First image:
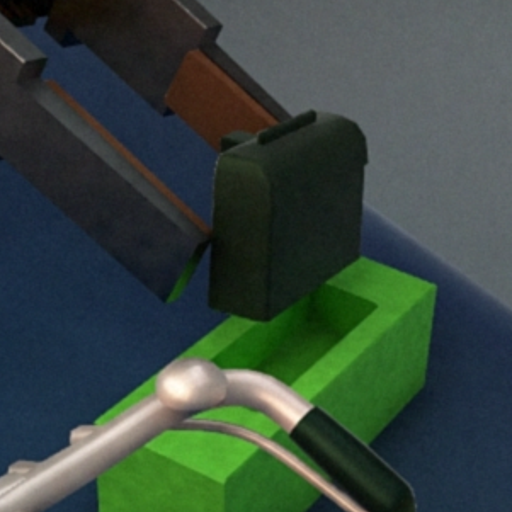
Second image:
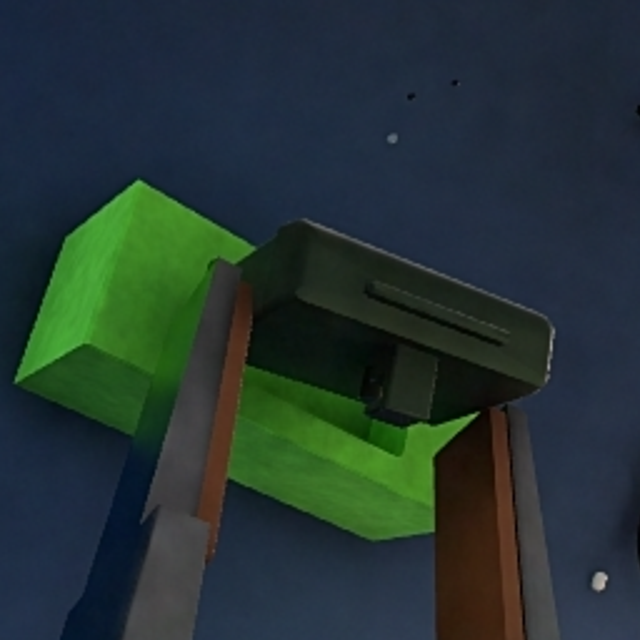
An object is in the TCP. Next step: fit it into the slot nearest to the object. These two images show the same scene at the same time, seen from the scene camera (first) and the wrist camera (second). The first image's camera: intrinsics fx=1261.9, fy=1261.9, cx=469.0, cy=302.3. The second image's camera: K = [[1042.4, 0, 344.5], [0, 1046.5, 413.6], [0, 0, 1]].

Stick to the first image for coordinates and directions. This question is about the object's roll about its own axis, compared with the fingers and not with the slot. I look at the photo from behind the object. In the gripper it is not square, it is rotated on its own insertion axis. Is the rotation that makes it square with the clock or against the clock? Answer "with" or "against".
with
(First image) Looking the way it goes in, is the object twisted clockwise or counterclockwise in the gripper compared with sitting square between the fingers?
It's twisted counterclockwise in the gripper.
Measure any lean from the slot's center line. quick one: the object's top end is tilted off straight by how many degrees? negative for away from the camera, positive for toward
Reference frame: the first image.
-10°
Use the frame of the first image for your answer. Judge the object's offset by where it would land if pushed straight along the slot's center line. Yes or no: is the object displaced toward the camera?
No
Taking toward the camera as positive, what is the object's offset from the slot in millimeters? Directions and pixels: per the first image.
-4 mm
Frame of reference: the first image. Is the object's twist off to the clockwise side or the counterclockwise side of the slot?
counterclockwise
